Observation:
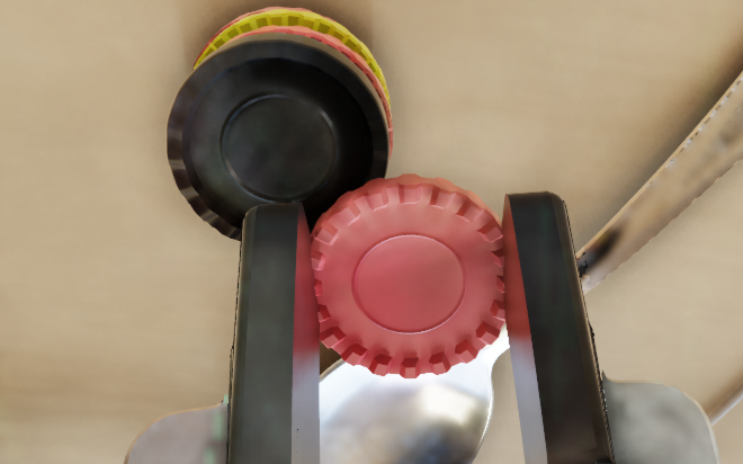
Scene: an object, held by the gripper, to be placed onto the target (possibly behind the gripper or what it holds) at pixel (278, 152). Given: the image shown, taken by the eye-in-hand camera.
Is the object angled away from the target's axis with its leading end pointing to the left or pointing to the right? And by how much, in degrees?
1° right

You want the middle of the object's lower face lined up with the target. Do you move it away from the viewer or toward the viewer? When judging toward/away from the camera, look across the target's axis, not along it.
Toward

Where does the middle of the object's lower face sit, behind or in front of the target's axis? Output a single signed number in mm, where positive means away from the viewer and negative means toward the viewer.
16.4

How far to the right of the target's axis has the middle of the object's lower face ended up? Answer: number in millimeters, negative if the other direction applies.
20.1

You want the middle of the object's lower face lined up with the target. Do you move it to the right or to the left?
Left
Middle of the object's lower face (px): (409, 272)
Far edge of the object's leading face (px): (400, 360)
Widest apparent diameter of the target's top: 229 px
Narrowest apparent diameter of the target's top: 211 px
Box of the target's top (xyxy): [163, 39, 390, 253]
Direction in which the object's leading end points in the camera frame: [-0.05, -0.41, 0.91]
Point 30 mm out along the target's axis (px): (250, 241)
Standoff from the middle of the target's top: 3.2 mm
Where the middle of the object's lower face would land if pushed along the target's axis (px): (408, 262)
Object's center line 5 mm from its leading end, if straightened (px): (410, 288)
